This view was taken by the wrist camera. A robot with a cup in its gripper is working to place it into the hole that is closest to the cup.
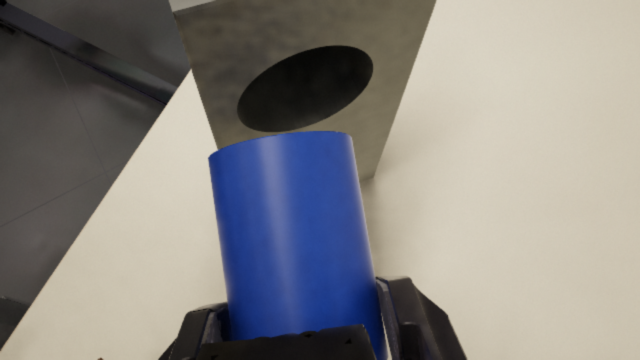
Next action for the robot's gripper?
Tilt the cup's rear end 13° right and 13° to the near side, pivoting on its leading end. Shift the cup 16.1 mm right and 5.1 mm to the far side. Then push it straight in.
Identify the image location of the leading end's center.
[280, 149]
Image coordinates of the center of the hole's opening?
[306, 93]
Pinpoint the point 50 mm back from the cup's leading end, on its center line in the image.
[302, 294]
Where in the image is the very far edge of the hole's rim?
[315, 123]
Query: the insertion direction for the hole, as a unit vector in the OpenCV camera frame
[-0.35, -0.87, 0.34]
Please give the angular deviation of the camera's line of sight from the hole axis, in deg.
61°
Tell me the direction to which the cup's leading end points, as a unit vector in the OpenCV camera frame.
[-0.16, -0.98, 0.12]
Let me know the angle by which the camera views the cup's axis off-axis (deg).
79°
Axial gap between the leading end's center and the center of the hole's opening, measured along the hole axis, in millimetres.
19.6 mm
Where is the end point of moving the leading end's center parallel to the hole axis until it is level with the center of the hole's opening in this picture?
[263, 103]
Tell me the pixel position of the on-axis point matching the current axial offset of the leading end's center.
[325, 138]
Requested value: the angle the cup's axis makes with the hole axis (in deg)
18°
